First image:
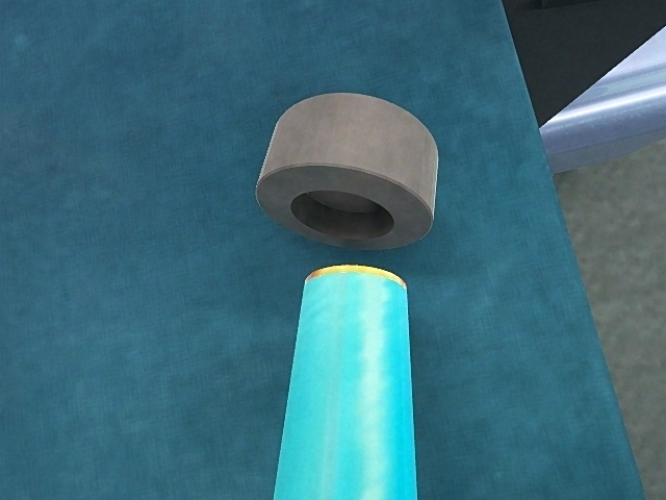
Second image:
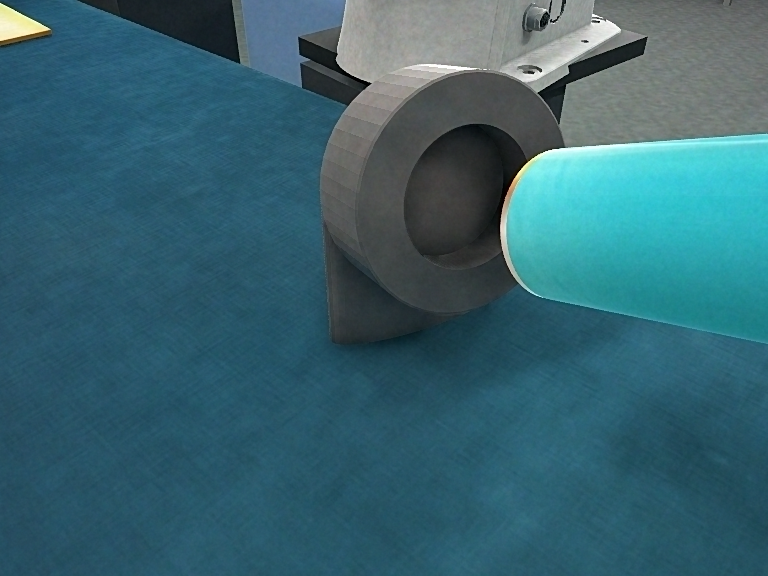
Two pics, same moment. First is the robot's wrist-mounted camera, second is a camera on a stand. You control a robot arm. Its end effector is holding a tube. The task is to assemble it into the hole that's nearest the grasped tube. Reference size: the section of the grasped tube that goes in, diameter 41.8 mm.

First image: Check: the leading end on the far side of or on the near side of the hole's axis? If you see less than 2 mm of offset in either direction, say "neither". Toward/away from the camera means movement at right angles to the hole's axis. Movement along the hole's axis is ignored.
Far side
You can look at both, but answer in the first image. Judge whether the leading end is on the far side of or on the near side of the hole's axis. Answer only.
Far side
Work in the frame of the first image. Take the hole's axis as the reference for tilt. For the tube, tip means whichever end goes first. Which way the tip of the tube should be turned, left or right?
It should be turned to the right.
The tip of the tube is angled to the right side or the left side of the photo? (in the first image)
It is angled to the left side.
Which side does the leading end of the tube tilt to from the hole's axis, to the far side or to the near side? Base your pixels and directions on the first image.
Far side
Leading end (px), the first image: [354, 287]
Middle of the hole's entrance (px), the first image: [341, 218]
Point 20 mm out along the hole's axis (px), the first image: [333, 261]
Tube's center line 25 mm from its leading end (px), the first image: [351, 349]
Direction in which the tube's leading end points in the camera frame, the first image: [0.08, -0.86, 0.49]
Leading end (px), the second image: [557, 224]
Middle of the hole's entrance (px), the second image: [469, 199]
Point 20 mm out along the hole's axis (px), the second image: [507, 215]
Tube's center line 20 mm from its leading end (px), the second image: [613, 228]
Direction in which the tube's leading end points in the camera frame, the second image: [-0.49, -0.13, 0.86]
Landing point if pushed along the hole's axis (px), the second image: [499, 201]
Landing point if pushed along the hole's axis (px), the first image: [365, 225]
